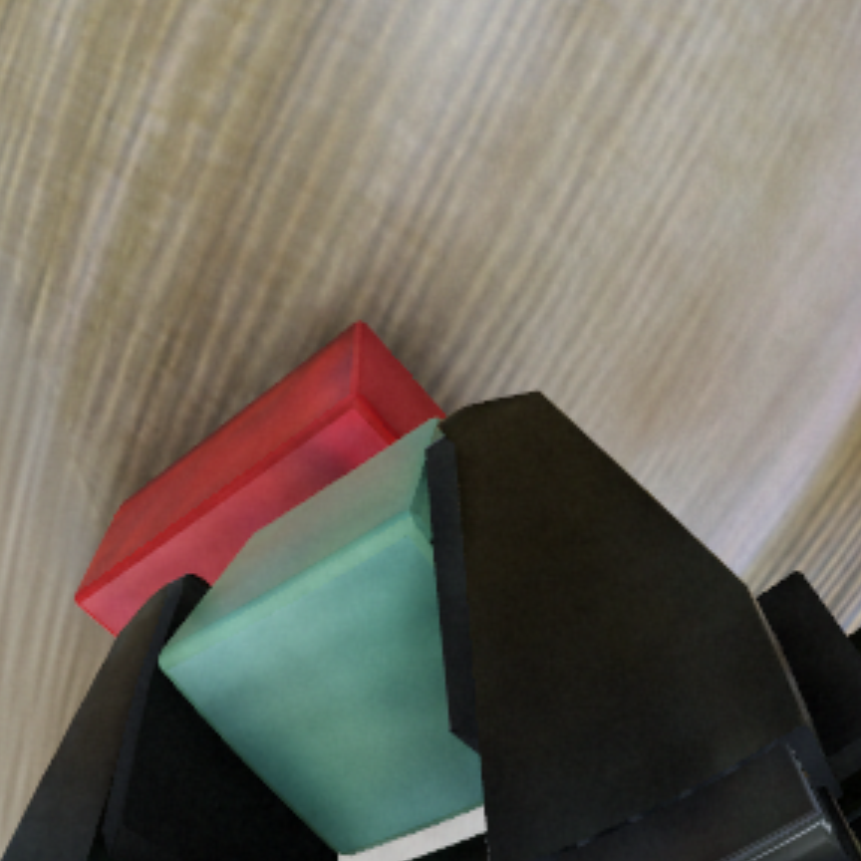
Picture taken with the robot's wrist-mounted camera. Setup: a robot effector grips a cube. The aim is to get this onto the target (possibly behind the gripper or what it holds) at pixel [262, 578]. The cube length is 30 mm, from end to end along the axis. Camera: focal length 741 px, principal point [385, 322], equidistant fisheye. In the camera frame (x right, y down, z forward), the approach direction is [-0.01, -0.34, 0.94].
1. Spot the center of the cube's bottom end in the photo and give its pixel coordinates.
[411, 569]

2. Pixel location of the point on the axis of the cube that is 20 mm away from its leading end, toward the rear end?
[387, 657]

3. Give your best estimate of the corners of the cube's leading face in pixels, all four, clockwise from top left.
[250, 533], [439, 410], [575, 597], [386, 698]

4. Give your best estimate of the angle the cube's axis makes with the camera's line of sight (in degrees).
27.4

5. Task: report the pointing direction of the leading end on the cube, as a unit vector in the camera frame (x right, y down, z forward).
[0.14, -0.13, 0.98]

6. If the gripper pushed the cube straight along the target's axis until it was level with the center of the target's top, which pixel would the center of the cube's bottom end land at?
[407, 509]

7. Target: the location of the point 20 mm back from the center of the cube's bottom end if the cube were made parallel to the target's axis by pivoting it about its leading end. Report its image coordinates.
[419, 690]

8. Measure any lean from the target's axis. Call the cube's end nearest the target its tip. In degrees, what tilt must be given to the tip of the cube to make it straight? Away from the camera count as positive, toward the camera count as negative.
-11.4°

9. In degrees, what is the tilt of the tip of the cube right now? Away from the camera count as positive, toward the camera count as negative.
+11.4°

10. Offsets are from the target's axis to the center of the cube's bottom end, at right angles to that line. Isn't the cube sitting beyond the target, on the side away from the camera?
No

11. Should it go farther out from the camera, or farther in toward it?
Farther out from the camera, 15 mm.

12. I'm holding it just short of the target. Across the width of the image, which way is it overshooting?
To the right.

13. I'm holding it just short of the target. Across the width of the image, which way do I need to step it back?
To the left.

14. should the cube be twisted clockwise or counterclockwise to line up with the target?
counterclockwise

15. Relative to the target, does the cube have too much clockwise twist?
Yes.

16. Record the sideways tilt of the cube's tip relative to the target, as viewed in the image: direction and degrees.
Right, 10.2°

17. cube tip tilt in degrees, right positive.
10.2
